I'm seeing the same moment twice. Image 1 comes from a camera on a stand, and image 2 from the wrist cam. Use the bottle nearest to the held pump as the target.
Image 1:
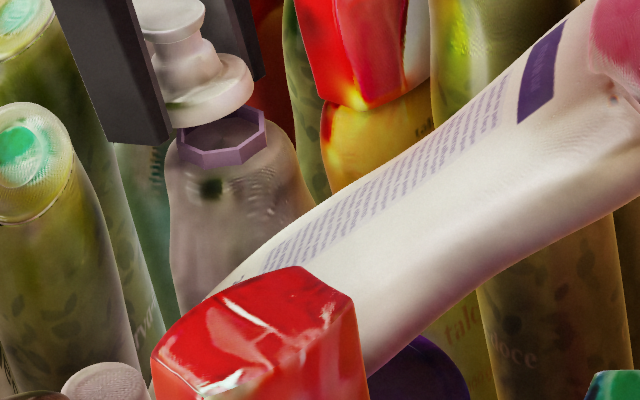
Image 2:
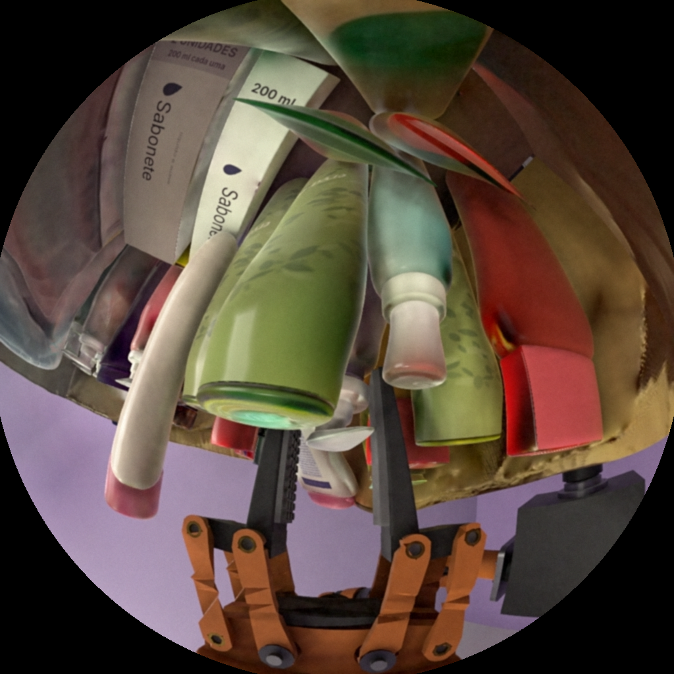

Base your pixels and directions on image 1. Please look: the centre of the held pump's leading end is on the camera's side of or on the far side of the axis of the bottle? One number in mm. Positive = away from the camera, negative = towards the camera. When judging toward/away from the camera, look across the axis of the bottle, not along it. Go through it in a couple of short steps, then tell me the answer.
Image 1: leading end at [200, 101], bottle at [219, 127]
Image 2: leading end at [337, 389], bottle at [338, 380]
Let g be the gap along the axis, d the offset away from image 1's camera, and s the offset to the right in image 1
s ≈ -3.7 mm
In image 1 it looks 8.1 mm out along the axis: 0.84 g + 0.54 d = 8.1
In image 2 it looks 4.1 mm out along the axis: 0.94 g - 0.27 d + 0.23 s = 4.1
Solving: g = 6.6 mm, d = 4.7 mm
=> 4.7

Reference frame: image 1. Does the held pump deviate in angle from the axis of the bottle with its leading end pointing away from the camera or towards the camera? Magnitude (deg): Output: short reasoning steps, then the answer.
Leading end at [200, 101]
20 mm back along its center line: [180, 37]
If it were straight, that would be at [187, 39]
The difference has a component of 4.0 px away from the camera
At about 1.81 px/mm, that's 4.0 / 1.81 = 2.2 mm
Its tail end leans asin(2.2 / 20) = 6° that way, so its leading end points towards the camera
=> 6° towards

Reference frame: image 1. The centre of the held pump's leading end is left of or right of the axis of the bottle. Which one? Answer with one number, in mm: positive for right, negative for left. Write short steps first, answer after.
Leading end at [200, 101], bottle at [219, 127]
Gap along the axis ≈ 6.6 mm
Pushed straight on, it lands at [204, 121]
Its miss has a component of 13.3 px left
Scale that way ≈ 3.59 px/mm
Offset = 13.3 / 3.59 = 3.7 mm
=> -3.7
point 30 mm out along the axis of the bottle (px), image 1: [200, 34]
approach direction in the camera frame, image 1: [0.13, 0.80, 0.58]
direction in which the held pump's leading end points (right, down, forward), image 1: [0.24, 0.84, 0.49]
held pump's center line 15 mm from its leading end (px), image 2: [334, 418]
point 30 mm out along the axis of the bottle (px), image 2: [332, 439]
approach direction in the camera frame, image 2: [0.10, -0.85, 0.52]
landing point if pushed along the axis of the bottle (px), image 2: [339, 376]
